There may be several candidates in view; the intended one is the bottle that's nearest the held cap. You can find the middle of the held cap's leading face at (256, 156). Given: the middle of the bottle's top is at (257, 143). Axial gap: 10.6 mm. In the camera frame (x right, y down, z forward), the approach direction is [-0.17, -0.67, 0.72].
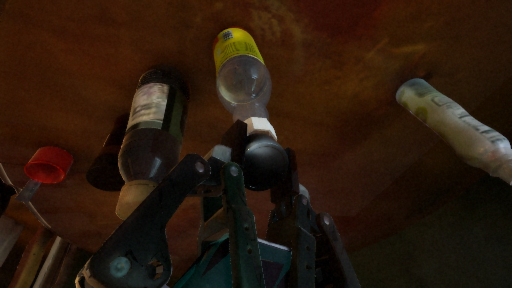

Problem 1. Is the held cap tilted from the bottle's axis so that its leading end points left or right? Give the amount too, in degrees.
10° left

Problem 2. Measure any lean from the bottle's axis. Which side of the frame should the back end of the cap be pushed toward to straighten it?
Left

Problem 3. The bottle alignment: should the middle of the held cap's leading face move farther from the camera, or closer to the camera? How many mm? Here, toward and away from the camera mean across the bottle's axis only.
0.9 mm closer

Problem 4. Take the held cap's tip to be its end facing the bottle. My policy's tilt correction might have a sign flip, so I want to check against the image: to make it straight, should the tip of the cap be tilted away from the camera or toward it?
The tip should be tilted toward the camera.

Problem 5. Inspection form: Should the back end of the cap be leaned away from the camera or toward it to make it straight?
The back end should be leaned 16° away from the camera.

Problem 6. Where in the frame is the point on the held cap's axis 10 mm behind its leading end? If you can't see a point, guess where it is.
(260, 162)

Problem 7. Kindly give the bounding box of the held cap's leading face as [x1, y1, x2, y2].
[231, 132, 279, 177]

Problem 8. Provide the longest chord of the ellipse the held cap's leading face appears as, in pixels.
50

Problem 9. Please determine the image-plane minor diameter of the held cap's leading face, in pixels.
43

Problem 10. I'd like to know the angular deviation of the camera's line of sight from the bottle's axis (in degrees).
44

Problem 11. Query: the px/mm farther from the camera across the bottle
1.0

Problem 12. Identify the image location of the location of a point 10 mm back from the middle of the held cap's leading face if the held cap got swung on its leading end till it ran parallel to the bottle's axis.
(258, 166)

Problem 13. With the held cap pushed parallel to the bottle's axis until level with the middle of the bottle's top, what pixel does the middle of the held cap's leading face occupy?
(253, 145)

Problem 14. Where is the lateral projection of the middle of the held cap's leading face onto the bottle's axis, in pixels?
(259, 154)
